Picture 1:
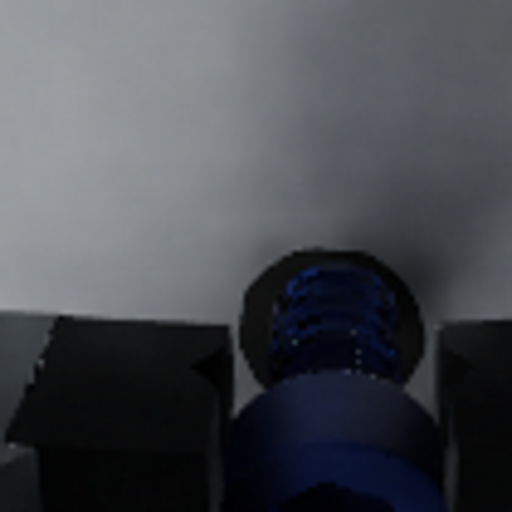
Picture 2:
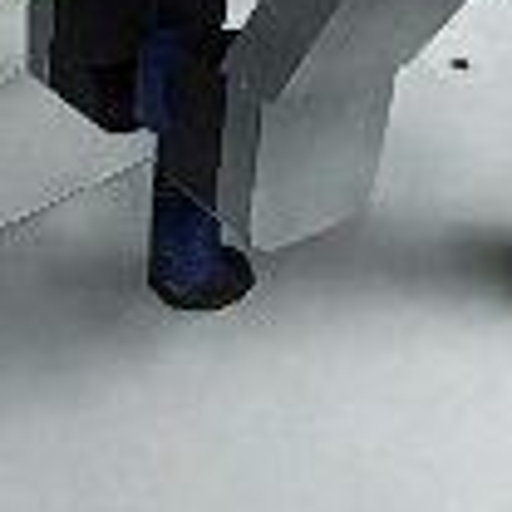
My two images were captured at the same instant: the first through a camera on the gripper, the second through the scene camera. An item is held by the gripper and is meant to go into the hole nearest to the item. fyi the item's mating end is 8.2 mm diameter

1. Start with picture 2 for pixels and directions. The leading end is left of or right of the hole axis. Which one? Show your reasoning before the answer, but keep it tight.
Leading end at [182, 266], hole at [201, 274]
Gap along the axis ≈ 2.3 mm
Pushed straight in, it lands at [183, 281]
Its miss has a component of 18.2 px left
Scale that way ≈ 8.32 px/mm
Offset = 18.2 / 8.32 = 2.2 mm
Answer: left

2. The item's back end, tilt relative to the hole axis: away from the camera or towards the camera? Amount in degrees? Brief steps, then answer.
If it were straight, the item would be seen about 49° from end-on
It's seen about 54° from end-on
Its back end leans 54 - 49 = 5° away from the camera, so its leading end points towards the camera
Answer: away, 5 degrees

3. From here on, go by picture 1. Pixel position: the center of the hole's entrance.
[330, 332]

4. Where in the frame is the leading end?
[336, 312]

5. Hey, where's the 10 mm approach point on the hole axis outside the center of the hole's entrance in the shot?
[328, 384]

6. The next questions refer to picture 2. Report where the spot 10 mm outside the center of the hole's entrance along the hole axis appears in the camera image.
[199, 209]

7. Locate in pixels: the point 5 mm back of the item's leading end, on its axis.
[185, 231]

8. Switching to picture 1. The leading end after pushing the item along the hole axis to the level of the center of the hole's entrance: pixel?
[336, 301]

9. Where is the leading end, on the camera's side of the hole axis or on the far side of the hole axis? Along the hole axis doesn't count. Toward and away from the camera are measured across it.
camera's side

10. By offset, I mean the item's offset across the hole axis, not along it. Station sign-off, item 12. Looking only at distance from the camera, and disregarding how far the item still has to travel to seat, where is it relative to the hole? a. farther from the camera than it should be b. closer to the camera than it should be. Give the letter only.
b
